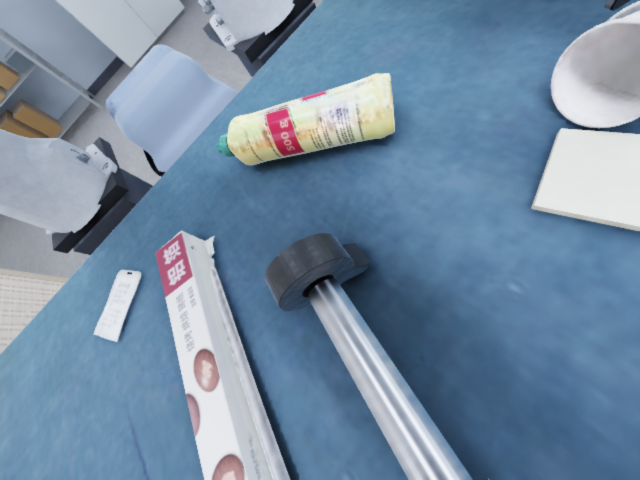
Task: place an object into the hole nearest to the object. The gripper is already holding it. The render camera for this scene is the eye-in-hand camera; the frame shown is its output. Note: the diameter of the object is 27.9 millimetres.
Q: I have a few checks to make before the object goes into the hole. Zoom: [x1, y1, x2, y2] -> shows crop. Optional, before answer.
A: [280, 210, 460, 390]
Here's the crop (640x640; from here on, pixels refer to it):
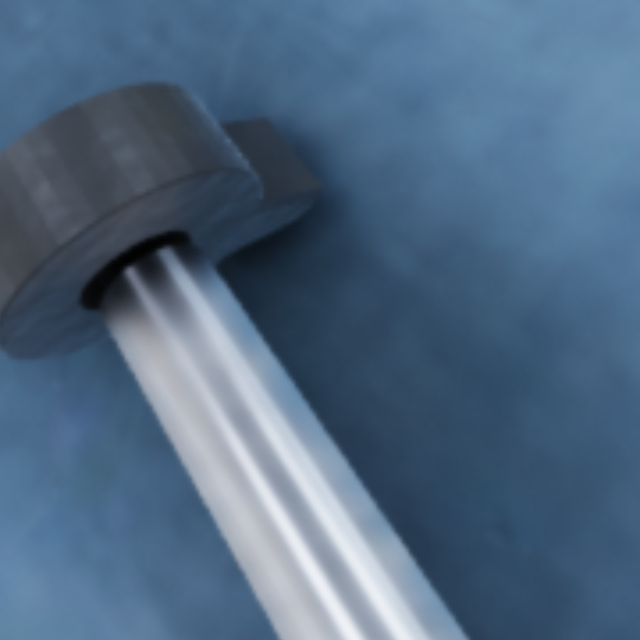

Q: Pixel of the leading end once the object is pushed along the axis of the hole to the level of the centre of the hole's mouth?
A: [144, 270]

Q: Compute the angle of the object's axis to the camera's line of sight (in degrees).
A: 63.2

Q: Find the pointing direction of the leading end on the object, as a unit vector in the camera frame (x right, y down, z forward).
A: [-0.47, -0.65, 0.60]

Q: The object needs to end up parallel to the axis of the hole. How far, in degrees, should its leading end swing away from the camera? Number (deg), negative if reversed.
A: -8.4

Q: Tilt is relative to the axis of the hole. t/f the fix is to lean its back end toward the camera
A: false

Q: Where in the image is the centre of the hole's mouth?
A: [136, 271]

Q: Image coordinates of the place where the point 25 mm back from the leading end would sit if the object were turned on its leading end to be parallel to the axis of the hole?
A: [211, 376]

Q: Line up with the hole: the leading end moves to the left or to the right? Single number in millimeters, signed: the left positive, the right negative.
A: 1.8

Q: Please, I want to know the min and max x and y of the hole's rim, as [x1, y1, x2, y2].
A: [79, 230, 191, 310]

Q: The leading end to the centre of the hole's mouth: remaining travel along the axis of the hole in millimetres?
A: 3.9 mm

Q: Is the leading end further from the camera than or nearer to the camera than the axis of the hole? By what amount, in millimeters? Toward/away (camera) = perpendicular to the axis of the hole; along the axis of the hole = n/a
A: Unclear from this view: somewhere between 4.0 mm nearer and 7.0 mm further. I'd look again from closer, or from another side.

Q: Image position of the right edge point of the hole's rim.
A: [190, 236]

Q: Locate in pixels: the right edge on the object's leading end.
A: [203, 251]

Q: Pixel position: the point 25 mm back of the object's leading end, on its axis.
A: [207, 372]

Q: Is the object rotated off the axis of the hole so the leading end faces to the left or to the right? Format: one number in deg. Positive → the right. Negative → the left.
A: 0.6

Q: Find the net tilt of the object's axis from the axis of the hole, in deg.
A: 8.4
